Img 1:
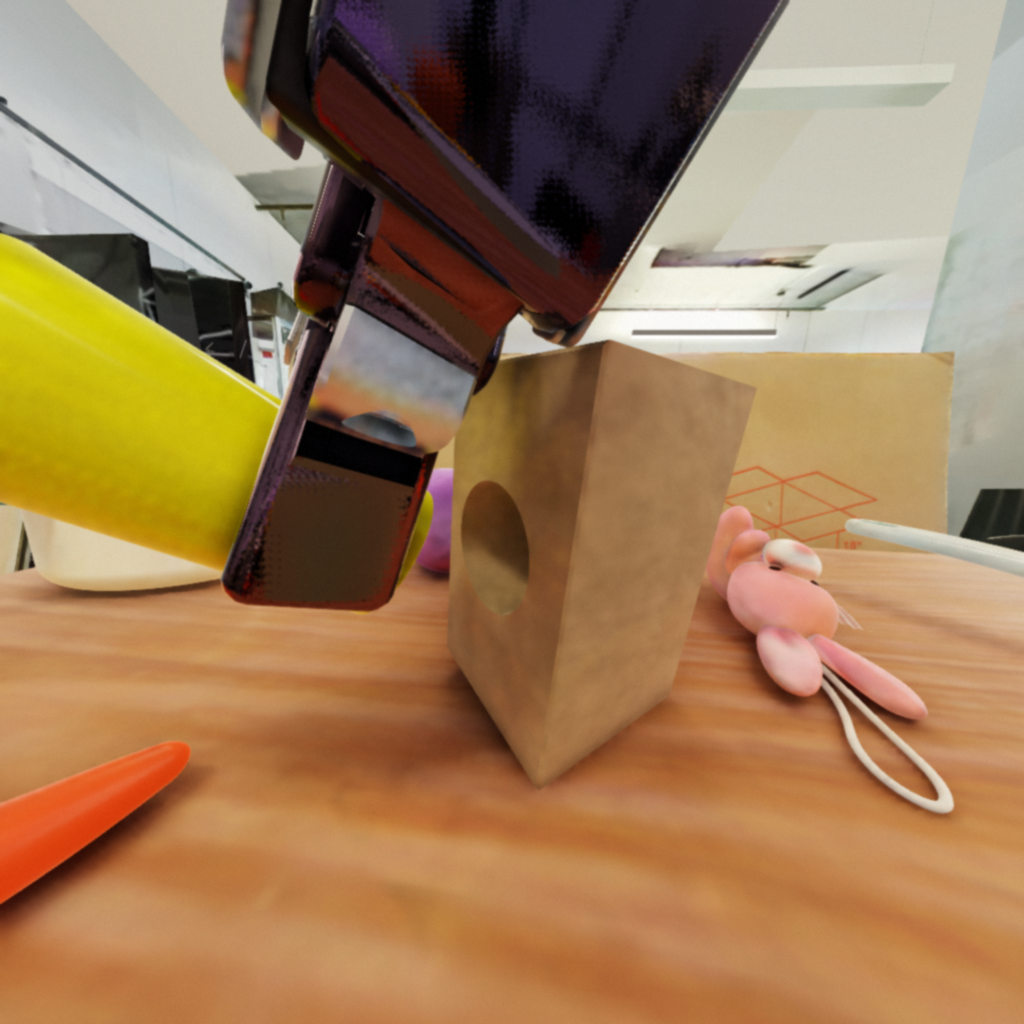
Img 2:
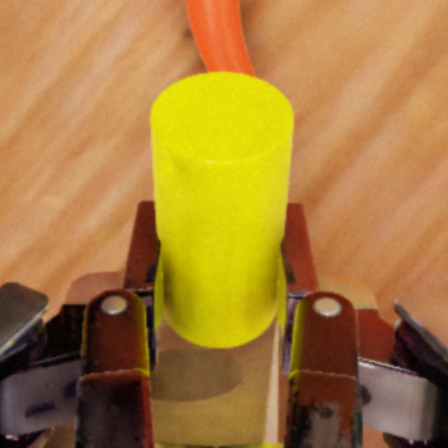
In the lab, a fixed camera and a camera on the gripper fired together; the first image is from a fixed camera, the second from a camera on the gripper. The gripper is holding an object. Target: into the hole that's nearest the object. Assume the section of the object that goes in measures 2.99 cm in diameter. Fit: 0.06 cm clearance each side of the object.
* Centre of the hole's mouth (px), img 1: x=489, y=547
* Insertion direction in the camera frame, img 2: [0.00, 1.00, 0.04]
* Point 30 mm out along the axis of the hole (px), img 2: x=183, y=255
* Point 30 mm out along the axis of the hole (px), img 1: x=345, y=571
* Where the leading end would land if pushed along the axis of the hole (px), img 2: x=219, y=373
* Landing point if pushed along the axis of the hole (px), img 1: x=471, y=536
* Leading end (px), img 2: x=219, y=297
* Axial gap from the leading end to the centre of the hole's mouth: 19.5 mm
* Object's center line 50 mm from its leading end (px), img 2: x=221, y=148
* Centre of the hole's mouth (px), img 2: x=183, y=373
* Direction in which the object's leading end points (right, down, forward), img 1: [0.68, 0.48, 0.56]
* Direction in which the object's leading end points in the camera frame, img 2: [-0.02, 0.81, 0.59]
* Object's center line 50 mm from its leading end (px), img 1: x=62, y=392

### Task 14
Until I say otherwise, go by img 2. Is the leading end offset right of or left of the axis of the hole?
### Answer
Right
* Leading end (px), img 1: x=392, y=547

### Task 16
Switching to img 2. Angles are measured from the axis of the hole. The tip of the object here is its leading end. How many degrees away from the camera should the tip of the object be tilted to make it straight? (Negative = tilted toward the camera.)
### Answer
-34°

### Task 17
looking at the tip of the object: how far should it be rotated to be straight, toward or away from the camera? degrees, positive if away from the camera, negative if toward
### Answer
-34°

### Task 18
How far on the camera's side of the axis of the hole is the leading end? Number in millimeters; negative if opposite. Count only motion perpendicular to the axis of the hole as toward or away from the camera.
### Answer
0.5

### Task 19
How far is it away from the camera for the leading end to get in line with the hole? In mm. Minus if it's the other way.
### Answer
0.5
